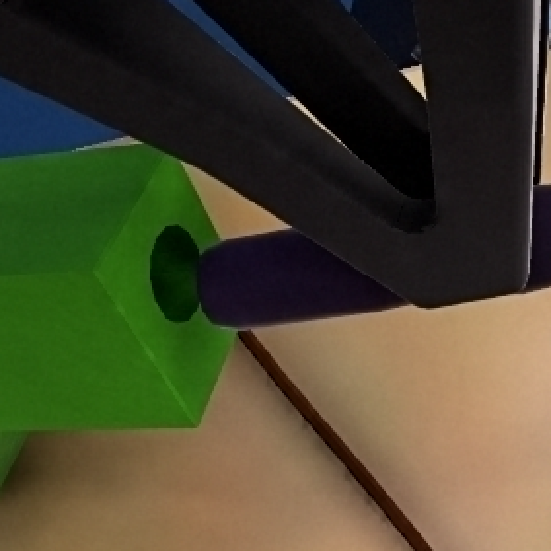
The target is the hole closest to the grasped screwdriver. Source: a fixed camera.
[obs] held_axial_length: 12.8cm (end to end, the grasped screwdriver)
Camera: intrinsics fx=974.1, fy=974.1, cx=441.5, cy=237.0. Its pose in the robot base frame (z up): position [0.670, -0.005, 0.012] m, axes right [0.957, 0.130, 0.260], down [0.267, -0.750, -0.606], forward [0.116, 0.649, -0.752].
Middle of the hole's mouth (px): [177, 274]
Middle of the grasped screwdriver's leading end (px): [212, 287]
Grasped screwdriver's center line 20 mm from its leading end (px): [340, 269]
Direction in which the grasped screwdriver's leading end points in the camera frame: [-0.94, 0.14, 0.32]
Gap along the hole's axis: 6.7 mm
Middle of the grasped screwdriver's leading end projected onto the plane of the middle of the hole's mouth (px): [170, 290]
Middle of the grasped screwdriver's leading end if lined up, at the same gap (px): [218, 271]

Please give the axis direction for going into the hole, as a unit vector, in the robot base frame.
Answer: [-0.87, 0.00, -0.49]

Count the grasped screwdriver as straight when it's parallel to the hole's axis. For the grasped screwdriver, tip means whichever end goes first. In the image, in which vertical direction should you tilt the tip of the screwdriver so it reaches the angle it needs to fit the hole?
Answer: Up

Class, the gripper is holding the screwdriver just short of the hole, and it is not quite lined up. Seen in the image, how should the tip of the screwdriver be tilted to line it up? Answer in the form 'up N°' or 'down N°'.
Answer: up 4°

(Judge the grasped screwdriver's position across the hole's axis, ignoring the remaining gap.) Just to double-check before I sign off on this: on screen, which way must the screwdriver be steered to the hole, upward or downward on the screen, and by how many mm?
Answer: Upward, 2.2 mm

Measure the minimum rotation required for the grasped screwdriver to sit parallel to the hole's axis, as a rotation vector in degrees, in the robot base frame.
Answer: [0, 5, -1]

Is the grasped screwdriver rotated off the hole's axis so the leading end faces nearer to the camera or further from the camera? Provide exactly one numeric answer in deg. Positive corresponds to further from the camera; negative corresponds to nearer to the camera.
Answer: 3

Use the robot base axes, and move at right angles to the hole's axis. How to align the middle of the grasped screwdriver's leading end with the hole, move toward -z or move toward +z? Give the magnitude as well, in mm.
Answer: -z, 0.1 mm

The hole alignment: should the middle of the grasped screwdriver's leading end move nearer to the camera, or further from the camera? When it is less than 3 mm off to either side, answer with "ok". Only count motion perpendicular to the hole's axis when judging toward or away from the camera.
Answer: ok

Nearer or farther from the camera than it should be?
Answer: nearer

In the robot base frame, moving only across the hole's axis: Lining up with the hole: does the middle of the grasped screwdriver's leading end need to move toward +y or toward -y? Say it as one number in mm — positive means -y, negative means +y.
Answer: -3.1
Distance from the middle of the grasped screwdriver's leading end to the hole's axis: 3.1 mm
